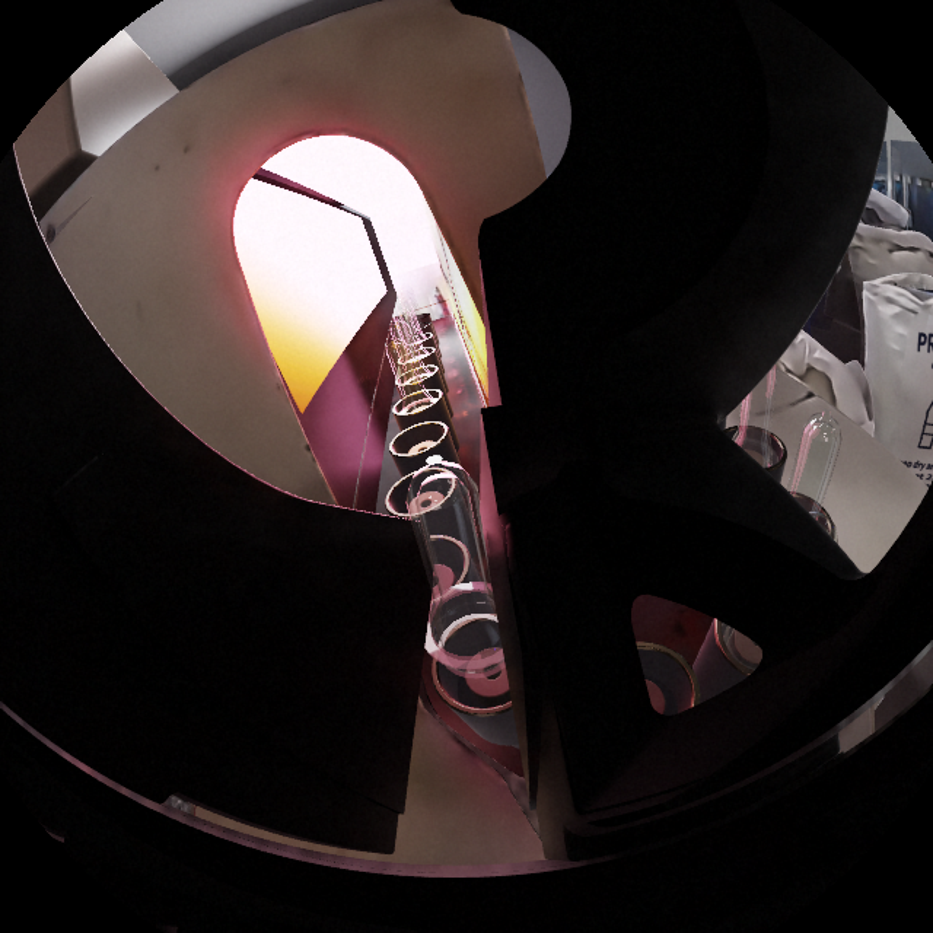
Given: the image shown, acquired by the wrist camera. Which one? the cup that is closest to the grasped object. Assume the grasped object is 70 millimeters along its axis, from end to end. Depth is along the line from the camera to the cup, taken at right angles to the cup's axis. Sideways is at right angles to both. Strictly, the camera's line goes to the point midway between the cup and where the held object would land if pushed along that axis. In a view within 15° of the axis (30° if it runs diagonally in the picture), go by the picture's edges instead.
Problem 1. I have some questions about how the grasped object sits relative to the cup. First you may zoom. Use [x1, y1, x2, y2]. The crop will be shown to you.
[260, 440, 650, 830]
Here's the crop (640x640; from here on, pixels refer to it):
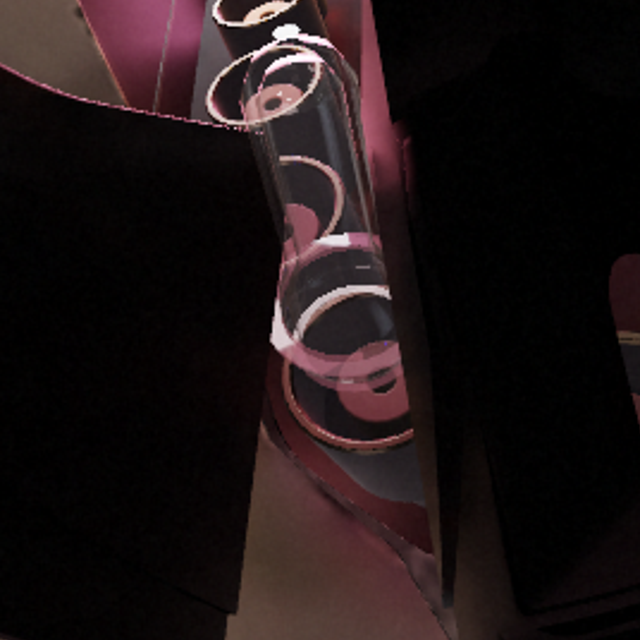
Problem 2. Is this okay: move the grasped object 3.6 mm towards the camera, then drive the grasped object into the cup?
No. Swing the grasped object's upper end 8° left, pivoting on its leading end. Then make that move, and guide it straight in.
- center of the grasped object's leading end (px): (356, 335)
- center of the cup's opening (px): (371, 363)
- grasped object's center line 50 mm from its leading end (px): (312, 153)
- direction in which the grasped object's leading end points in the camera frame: [0.14, 0.83, 0.53]
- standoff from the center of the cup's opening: 6.4 mm
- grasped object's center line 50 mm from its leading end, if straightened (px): (266, 168)
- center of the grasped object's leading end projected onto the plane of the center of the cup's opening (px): (364, 349)
